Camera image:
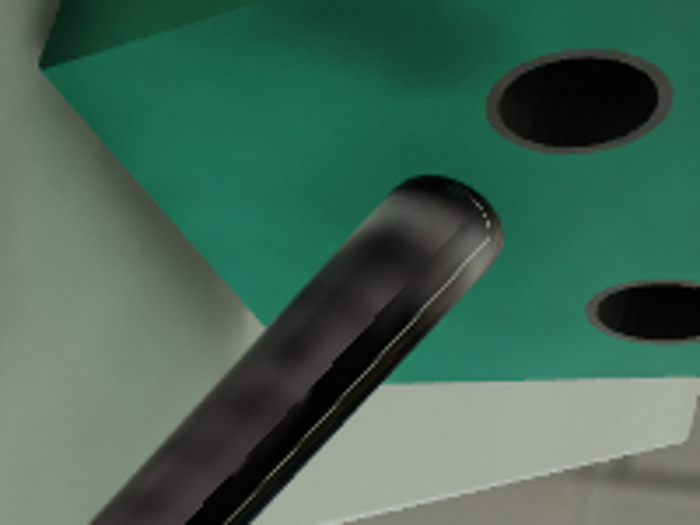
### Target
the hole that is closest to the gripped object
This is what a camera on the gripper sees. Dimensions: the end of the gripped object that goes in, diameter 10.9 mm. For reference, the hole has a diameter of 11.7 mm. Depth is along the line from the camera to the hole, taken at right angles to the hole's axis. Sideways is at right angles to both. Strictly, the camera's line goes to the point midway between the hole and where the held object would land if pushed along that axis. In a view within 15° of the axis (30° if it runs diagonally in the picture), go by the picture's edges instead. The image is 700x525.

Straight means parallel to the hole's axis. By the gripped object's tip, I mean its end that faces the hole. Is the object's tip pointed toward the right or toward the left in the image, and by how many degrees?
Toward the right, 24.1°
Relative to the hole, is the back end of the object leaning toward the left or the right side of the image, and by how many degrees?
Toward the left side, 24.1 degrees
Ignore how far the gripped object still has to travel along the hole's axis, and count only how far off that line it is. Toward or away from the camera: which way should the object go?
Toward the camera
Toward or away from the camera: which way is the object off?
Away from the camera
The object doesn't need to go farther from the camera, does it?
No, it doesn't.
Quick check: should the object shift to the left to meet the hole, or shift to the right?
It should shift to the right.
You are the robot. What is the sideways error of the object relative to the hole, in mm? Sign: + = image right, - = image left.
-6.4 mm
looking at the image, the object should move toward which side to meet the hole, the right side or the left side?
the right side
